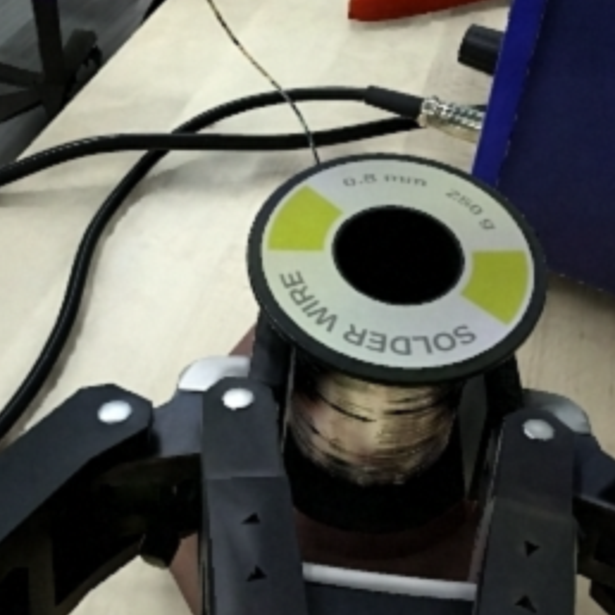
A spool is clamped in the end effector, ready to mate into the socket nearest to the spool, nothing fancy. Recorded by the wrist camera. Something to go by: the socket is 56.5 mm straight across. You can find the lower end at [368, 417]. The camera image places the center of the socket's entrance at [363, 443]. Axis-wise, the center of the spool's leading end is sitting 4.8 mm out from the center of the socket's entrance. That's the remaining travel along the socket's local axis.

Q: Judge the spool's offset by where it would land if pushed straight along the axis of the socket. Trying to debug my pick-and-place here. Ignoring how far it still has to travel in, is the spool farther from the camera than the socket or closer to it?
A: Farther

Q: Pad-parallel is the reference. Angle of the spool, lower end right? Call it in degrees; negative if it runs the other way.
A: 0

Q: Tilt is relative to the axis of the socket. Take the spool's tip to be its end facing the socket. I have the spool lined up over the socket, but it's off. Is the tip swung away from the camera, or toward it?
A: Away from the camera.

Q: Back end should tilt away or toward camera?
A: away

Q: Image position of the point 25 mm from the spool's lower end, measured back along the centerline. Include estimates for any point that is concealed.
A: [380, 350]

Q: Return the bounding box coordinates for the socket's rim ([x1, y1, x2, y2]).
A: [237, 348, 486, 560]

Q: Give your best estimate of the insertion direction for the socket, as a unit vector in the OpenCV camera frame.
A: [-0.10, 0.76, 0.64]

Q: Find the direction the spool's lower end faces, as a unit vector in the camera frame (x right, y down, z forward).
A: [-0.09, 0.69, 0.72]

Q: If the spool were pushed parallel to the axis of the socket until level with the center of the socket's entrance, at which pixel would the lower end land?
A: [365, 430]
